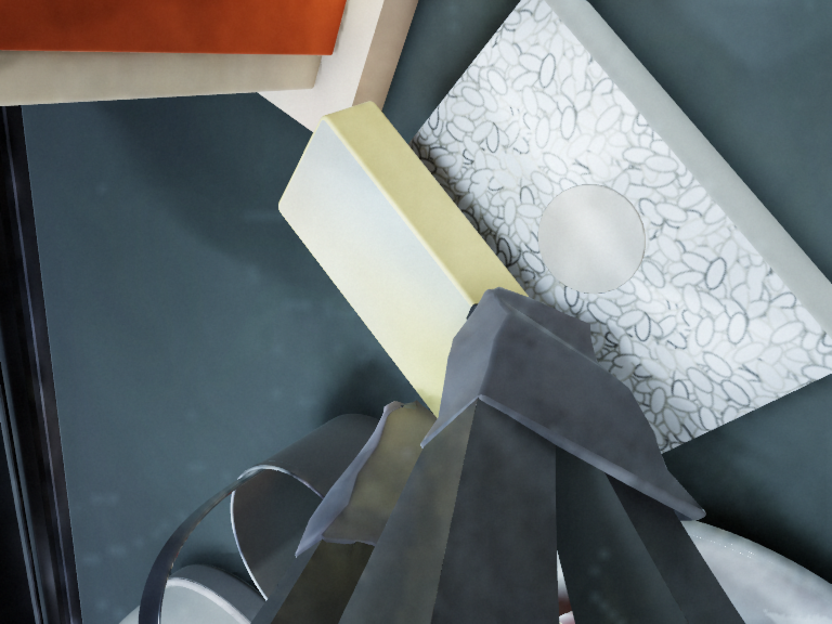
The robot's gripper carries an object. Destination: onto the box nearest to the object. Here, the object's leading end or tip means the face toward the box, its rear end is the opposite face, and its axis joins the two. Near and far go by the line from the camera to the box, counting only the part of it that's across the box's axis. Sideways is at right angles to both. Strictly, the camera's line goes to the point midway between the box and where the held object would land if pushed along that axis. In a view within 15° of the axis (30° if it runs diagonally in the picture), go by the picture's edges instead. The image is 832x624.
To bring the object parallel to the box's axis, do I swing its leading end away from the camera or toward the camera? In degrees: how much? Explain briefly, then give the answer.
If it were straight, the object would be seen about 37° from end-on
It's seen about 47° from end-on
Its rear end leans 47 - 37 = 10° away from the camera, so its leading end points toward the camera
=> Away, 10°
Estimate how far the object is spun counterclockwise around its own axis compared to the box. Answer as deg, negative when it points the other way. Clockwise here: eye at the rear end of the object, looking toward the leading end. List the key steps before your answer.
Across its leading end, its midline runs from (343, 146) to (617, 497)
Matched to the box, that would run from (341, 150) to (621, 496)
So it's rolled about 1° clockwise
=> -1
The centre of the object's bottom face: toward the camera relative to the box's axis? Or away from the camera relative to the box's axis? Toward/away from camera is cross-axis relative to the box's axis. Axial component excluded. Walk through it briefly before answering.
Leading end at (476, 316), box at (587, 240)
Gap along the axis ≈ 8.6 mm
Pushed straight on, it lands at (500, 302)
Its miss has a component of 106.3 px away from the camera
Scale that way ≈ 5.17 px/mm
Offset = 106.3 / 5.17 = 20.6 mm
=> Away
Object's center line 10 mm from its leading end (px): (439, 343)
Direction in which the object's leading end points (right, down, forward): [0.65, -0.43, 0.62]
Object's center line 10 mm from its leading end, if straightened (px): (443, 335)
